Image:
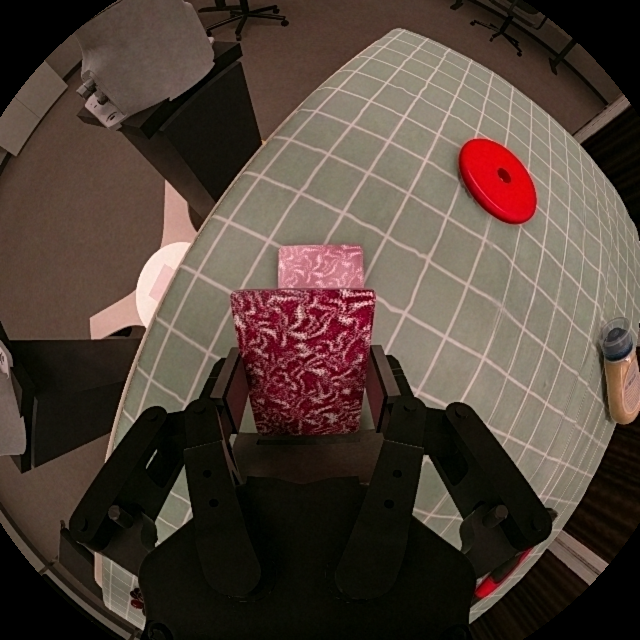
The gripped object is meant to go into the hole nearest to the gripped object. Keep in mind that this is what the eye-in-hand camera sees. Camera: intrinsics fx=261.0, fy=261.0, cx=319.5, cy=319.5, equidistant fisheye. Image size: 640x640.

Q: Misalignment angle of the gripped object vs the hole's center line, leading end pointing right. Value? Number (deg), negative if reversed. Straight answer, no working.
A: 0.5
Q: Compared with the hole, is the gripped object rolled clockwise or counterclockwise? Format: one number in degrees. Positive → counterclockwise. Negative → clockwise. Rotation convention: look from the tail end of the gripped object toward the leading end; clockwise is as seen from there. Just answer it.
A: 0.2
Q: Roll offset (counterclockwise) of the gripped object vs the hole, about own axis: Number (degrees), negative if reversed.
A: 0.2
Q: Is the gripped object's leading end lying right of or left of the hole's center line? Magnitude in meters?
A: right, 0.0003 m
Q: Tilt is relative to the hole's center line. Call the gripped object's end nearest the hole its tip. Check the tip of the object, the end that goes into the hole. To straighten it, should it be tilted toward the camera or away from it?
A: Toward the camera
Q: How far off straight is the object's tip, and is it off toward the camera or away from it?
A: 15.0°, away from the camera
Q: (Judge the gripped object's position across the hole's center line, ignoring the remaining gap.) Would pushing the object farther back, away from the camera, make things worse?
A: Yes
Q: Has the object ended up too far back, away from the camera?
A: Yes
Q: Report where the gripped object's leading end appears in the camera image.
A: x=308, y=434
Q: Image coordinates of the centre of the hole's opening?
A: x=308, y=442
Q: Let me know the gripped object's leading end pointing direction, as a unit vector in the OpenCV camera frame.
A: [0.00, 0.88, 0.47]
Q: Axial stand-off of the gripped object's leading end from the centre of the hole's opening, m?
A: 0.0036 m
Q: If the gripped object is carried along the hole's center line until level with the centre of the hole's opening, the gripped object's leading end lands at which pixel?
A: x=308, y=438
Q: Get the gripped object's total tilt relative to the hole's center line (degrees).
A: 15.0°
